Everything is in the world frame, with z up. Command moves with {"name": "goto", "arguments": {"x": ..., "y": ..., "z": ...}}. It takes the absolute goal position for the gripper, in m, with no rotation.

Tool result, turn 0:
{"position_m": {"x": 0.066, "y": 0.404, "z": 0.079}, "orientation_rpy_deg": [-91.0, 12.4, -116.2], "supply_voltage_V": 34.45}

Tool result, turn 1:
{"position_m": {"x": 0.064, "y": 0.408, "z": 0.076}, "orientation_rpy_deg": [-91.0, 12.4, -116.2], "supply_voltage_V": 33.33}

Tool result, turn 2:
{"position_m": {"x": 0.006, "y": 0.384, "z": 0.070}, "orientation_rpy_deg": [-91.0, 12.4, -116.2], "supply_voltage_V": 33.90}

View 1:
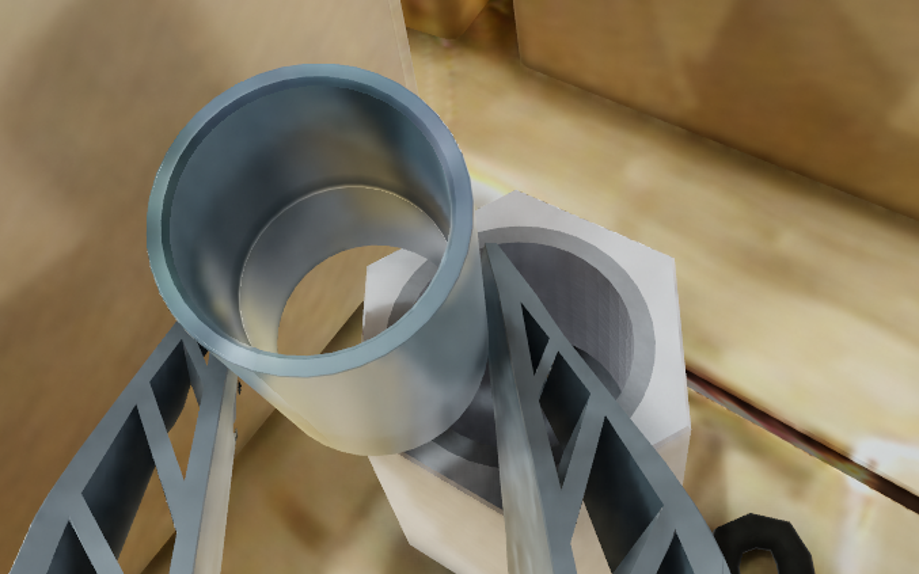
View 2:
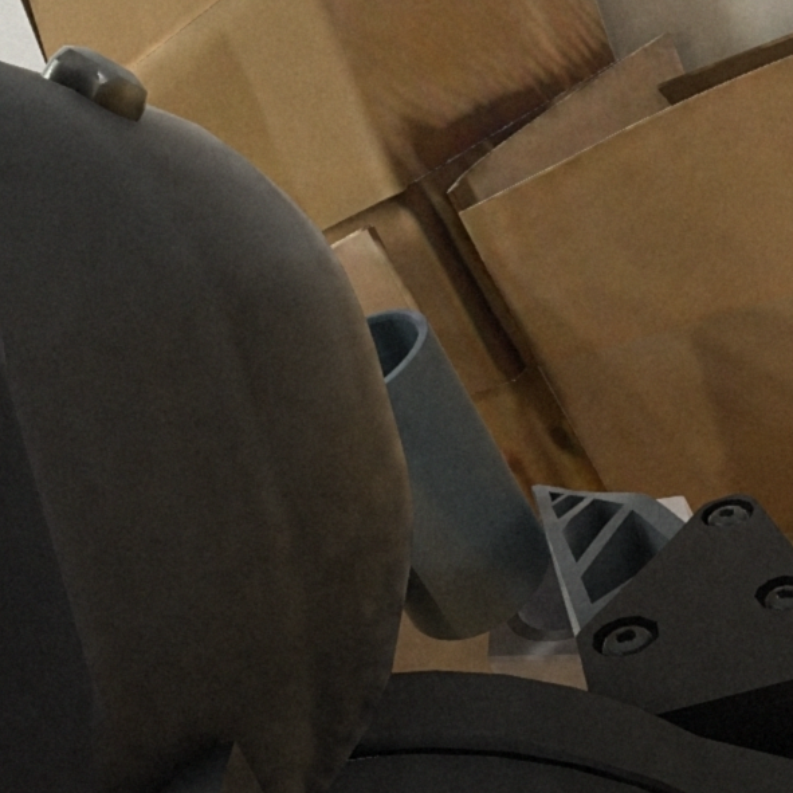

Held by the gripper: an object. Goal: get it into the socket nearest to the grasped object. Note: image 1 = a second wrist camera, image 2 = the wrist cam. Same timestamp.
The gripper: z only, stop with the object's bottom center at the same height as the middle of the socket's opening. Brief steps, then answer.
Now at {"x": 0.006, "y": 0.384, "z": 0.070}
Move by {"x": 0.000, "y": 0.000, "z": -0.012}
x: 0.006 + 0.000 = 0.006
y: 0.384 + 0.000 = 0.384
z: 0.070 - 0.012 = 0.058
So: {"name": "goto", "arguments": {"x": 0.006, "y": 0.384, "z": 0.058}}
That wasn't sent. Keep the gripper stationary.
{"name": "goto", "arguments": {"x": 0.006, "y": 0.384, "z": 0.070}}
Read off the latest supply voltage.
33.90 V
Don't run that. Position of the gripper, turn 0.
{"x": 0.066, "y": 0.404, "z": 0.079}
